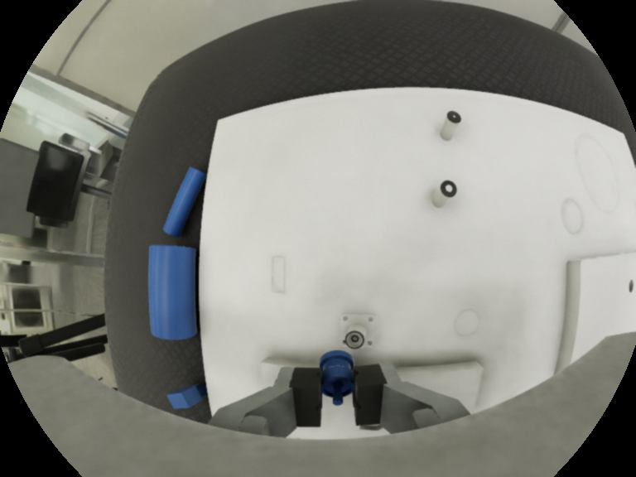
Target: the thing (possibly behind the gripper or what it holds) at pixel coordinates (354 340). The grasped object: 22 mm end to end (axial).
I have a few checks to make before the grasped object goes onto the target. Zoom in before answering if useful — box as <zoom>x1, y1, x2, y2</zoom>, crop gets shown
<zoom>270, 300, 390, 420</zoom>
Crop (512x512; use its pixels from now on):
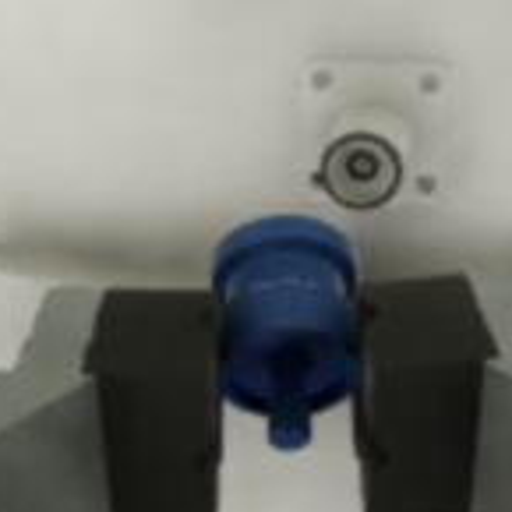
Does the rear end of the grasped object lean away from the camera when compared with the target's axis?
Yes
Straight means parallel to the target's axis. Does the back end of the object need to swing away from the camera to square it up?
No
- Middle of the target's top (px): x=360, y=172
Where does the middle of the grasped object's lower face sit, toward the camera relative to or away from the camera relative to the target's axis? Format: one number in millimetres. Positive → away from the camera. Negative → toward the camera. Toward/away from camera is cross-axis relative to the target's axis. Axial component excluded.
11
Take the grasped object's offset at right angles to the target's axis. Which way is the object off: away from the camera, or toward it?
away
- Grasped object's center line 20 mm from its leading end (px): x=289, y=421
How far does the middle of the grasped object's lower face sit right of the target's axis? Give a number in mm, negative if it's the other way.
-4
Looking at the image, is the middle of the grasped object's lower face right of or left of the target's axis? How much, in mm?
Left, 4 mm
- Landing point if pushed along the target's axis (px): x=291, y=247
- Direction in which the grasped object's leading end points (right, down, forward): [0.04, -0.24, 0.97]
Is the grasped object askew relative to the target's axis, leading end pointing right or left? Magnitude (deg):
Left, 18 degrees
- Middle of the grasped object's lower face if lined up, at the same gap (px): x=355, y=186
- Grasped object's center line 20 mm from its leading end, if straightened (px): x=239, y=354
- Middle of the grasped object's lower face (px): x=283, y=264
